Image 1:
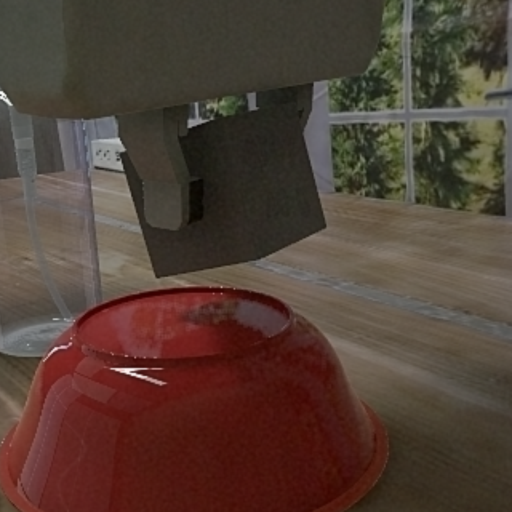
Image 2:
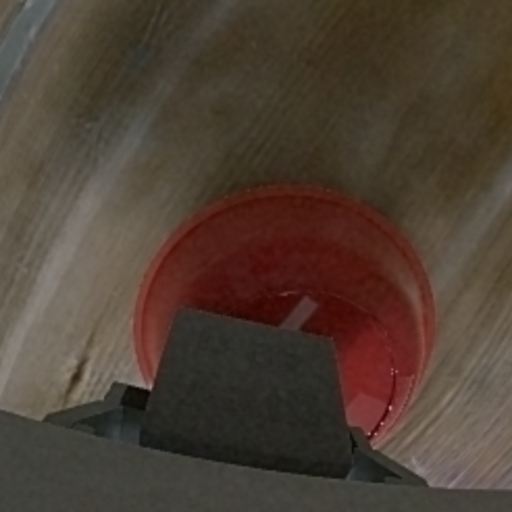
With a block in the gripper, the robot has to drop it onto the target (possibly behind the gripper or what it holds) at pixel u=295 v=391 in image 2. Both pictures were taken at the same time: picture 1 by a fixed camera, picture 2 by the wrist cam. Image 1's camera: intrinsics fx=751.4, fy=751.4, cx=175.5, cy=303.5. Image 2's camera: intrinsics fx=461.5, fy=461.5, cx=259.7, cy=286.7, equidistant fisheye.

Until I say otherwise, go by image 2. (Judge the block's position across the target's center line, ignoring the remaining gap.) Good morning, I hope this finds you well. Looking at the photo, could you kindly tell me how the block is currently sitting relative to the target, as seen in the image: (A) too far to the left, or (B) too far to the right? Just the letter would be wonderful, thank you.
A
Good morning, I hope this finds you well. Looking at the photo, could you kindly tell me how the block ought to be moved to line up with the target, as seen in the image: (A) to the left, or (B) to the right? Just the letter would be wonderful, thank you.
B
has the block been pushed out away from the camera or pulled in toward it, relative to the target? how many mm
pulled in toward the camera, 19.9 mm
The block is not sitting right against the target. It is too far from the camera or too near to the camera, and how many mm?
Too near to the camera, by 19.9 mm.
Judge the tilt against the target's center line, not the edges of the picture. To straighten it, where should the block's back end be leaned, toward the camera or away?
It should be leaned toward the camera.
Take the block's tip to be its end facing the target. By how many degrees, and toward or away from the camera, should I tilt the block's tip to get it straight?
14 degrees, away from the camera.
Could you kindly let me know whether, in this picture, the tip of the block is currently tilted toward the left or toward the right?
The tip is tilted toward the right.
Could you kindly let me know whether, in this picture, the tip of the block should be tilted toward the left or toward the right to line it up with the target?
The tip should be tilted toward the left.
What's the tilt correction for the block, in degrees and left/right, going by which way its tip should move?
3° left
